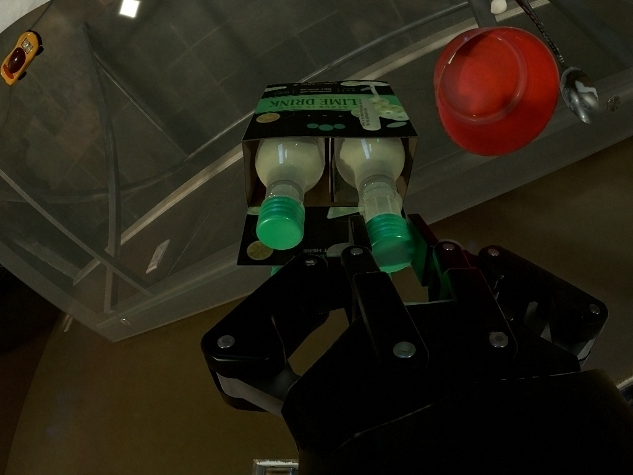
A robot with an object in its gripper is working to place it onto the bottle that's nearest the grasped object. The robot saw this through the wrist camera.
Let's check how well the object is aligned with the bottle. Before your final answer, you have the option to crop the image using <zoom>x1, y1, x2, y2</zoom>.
<zoom>330, 190, 430, 290</zoom>
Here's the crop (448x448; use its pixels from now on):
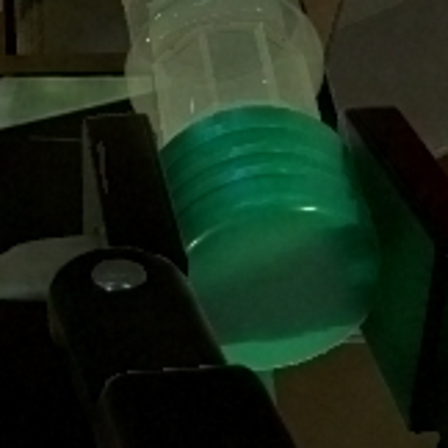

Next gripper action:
Swing the object's tail end 4.6° away from the camera, pivoting on its leading end. Then guide it straight on.
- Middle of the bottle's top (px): (243, 161)
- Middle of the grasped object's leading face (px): (247, 190)
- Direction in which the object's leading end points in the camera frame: [0.01, -0.65, 0.76]
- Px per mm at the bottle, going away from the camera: 6.1
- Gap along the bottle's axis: 4.7 mm
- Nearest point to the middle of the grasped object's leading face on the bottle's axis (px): (248, 188)
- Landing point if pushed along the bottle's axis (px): (242, 162)
